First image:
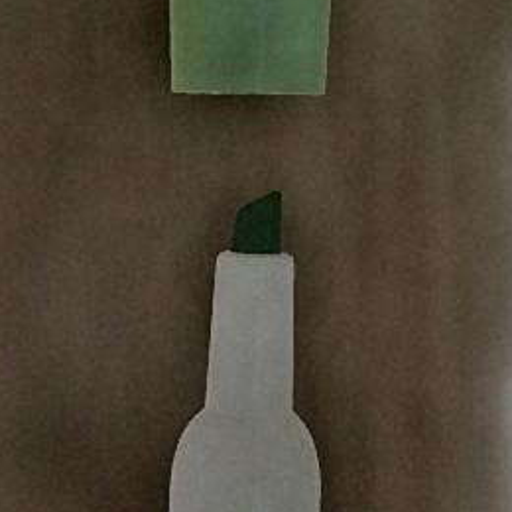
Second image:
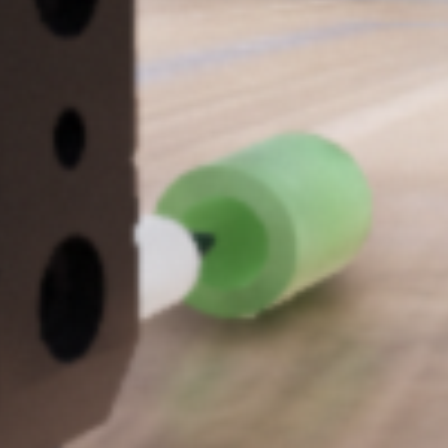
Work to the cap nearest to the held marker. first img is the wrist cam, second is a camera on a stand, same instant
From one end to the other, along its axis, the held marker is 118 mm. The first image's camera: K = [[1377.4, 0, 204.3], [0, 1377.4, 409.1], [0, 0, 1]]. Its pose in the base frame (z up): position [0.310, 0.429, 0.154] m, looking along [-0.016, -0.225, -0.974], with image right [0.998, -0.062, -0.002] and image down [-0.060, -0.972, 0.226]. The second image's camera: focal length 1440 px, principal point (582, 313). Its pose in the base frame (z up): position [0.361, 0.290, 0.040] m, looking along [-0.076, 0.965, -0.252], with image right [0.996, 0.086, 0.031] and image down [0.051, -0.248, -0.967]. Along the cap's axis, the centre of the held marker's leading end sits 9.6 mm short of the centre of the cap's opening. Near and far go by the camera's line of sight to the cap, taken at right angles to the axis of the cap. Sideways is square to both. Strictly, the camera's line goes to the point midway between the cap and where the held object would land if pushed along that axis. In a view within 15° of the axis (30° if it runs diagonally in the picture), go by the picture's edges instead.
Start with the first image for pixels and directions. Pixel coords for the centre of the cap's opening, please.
(248, 93)
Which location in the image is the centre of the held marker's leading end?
(266, 189)
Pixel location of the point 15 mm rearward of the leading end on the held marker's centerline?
(259, 334)
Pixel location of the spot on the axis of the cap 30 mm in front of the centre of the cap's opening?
(241, 380)
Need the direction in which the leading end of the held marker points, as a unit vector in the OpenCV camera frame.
[0.04, -0.98, -0.18]
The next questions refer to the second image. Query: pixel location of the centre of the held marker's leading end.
(201, 244)
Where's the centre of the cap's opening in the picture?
(222, 242)
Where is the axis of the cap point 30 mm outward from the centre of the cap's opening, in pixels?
(71, 314)
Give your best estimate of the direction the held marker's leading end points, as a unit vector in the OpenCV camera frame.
[0.18, -0.20, 0.96]
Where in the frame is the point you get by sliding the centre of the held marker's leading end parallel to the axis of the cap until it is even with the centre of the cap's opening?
(241, 225)
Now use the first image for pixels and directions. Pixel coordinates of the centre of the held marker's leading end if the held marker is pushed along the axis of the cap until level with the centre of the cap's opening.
(268, 93)
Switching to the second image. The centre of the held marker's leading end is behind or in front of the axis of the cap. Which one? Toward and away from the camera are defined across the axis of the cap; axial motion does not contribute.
In front
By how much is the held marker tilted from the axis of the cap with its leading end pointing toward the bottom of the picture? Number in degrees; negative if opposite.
3
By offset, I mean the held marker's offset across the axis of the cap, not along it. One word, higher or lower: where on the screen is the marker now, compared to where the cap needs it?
higher
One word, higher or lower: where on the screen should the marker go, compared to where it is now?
lower
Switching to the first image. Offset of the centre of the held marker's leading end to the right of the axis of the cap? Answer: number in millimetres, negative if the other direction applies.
2.1
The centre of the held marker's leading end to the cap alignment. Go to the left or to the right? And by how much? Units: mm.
2.1 mm left
